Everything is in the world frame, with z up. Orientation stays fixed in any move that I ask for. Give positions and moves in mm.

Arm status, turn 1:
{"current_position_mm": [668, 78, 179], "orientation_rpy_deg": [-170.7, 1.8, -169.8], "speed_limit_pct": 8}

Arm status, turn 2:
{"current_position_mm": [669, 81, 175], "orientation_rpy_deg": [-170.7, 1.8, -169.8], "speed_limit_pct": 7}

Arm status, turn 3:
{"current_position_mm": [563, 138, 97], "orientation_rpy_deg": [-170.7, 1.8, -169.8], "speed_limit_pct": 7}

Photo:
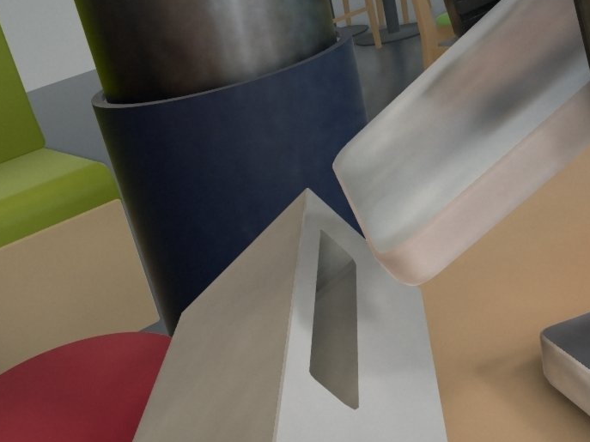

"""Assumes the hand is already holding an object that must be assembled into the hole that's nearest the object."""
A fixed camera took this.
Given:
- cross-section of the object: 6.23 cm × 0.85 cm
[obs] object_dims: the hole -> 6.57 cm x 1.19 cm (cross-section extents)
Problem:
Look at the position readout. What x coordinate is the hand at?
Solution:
563
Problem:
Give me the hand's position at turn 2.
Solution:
[669, 81, 175]
